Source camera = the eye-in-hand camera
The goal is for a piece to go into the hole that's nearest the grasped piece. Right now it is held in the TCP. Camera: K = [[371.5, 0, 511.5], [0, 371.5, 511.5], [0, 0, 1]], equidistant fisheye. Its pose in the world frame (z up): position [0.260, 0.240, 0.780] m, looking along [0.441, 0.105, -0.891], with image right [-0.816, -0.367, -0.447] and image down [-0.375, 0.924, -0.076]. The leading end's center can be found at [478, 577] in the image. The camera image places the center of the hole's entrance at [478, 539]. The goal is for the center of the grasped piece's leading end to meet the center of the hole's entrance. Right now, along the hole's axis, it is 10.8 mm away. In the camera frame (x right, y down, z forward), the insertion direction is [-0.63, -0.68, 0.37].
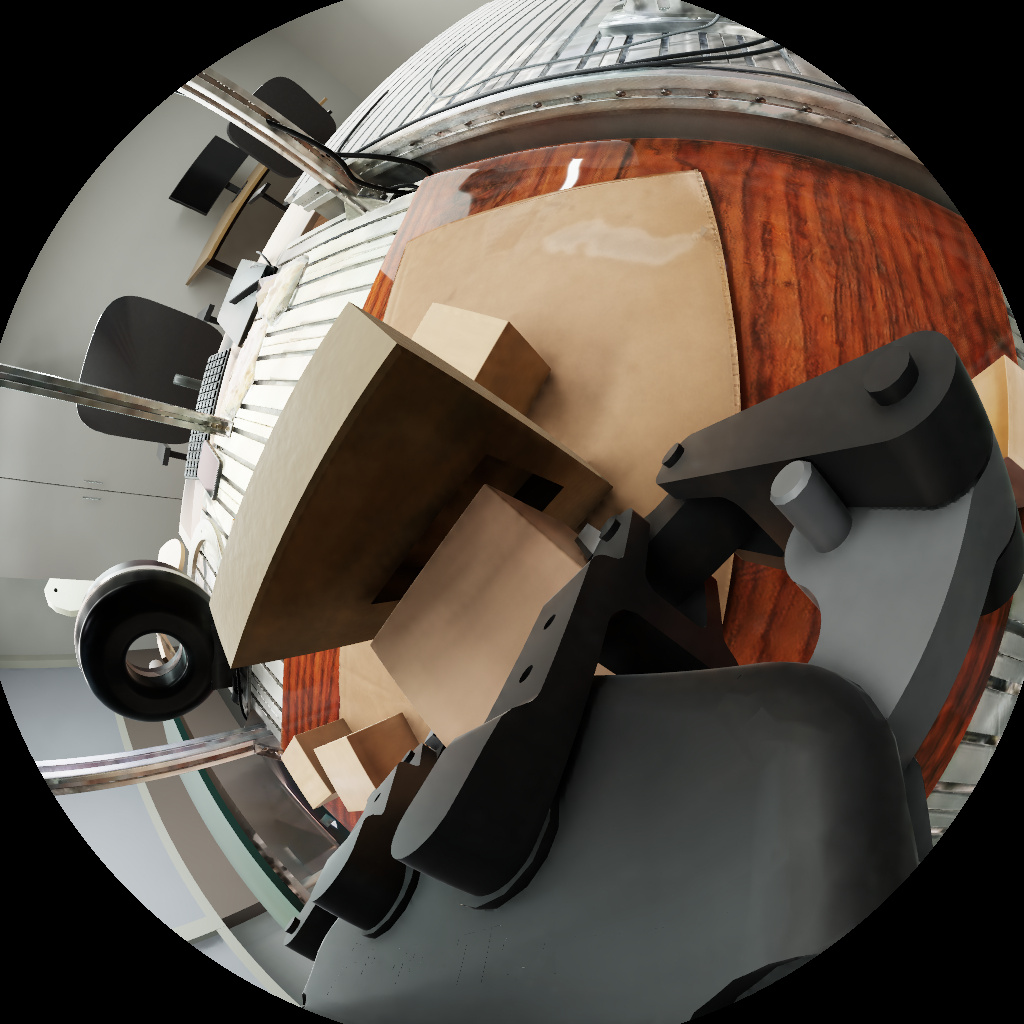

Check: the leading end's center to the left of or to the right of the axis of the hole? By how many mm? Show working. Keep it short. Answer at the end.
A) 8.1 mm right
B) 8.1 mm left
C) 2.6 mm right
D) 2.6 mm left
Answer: Leading end at [478, 577], hole at [478, 539]
Gap along the axis ≈ 10.8 mm
Pushed straight in, it lands at [459, 553]
Its miss has a component of 23.5 px left
Scale that way ≈ 2.91 px/mm
Offset = 23.5 / 2.91 = 8.1 mm
Answer: B

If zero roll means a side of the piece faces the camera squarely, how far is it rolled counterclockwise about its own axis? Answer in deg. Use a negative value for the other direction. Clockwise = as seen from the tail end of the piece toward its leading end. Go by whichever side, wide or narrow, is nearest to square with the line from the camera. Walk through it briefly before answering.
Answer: Across its leading end, its midline runs from [431, 637] to [532, 506]
Square to the camera, that would run from [415, 636] to [541, 517]
So it's rolled about 21° counterclockwise
Answer: 21

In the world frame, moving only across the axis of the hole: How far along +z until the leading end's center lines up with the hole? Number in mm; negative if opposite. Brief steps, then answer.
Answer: Move right ≈ 8.1 mm, along [-0.32, -0.85, -0.42]
Move to the far side ≈ 0.7 mm, along [0.15, 0.40, -0.91]
z: 8.1 × -0.42 + 0.7 × -0.91 = -4.0 mm
Answer: -4.0

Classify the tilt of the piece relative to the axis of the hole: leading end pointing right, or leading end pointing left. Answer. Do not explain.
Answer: Left

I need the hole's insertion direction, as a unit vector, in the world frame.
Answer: [0.94, -0.35, 0.00]

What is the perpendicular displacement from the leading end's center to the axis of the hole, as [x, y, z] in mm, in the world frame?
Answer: [-2.5, -6.6, -4.1]

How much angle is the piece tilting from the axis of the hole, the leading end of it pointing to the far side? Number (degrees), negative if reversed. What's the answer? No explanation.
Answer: 6

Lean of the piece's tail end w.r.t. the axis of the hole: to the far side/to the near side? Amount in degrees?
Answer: Near side, 6°

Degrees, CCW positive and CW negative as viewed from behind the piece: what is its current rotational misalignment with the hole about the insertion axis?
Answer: -5°
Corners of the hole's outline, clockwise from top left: [486, 453], [564, 486], [474, 587], [370, 604]
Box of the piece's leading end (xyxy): [368, 482, 563, 644]
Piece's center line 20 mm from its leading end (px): [519, 619]
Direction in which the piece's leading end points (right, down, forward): [-0.67, -0.58, 0.46]
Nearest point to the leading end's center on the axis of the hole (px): [497, 562]
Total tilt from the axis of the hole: 8°
